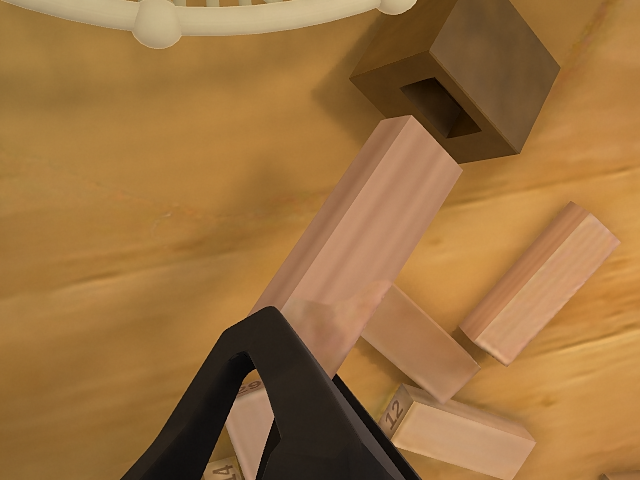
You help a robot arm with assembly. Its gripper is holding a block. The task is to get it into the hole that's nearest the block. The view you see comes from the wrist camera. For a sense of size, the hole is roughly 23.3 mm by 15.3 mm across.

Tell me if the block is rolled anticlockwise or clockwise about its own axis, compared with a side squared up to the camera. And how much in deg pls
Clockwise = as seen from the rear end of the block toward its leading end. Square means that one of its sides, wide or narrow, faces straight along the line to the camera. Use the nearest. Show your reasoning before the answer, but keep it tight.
Across its leading end, its midline runs from [396, 116] to [447, 170]
Square to the camera, that would run from [387, 122] to [457, 166]
So it's rolled about 29° clockwise
Answer: 29° clockwise
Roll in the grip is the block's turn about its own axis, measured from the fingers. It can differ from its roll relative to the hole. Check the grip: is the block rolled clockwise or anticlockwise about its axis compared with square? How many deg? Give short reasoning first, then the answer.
Across its leading end, its midline runs from [396, 116] to [447, 170]
Square in the fingers, that would run from [399, 116] to [443, 170]
So it's rolled about 8° anticlockwise
Answer: 8° anticlockwise
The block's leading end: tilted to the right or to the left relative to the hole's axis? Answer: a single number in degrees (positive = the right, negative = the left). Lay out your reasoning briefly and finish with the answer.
Leading end at [422, 144]
50 mm back along its center line: [319, 302]
If it were straight, that would be at [334, 306]
The difference has a component of 15.9 px to the left
At about 4.2 px/mm, that's 15.9 / 4.2 = 3.8 mm
Its rear end leans asin(3.8 / 50) = 4° that way, so its leading end points to the right
Answer: 4
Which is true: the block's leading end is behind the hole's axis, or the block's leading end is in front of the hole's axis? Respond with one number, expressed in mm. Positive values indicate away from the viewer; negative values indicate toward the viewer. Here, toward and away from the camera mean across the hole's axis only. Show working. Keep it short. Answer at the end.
Leading end at [422, 144], hole at [440, 109]
Gap along the axis ≈ 22.9 mm
Pushed straight in, it lands at [457, 80]
Its miss has a component of 33.8 px toward the viewer
Scale that way ≈ 2.13 px/mm
Offset = 33.8 / 2.13 = 15.9 mm
Answer: -15.9
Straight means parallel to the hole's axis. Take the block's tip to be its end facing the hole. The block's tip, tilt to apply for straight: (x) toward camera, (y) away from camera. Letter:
y
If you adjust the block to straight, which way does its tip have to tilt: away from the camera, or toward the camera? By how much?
Away from the camera, 5 degrees
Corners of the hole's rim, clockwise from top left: [398, 87], [434, 76], [483, 131], [445, 139]
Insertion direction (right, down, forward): [0.46, -0.81, 0.36]
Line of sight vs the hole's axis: 56°
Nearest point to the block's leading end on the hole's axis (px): [407, 170]
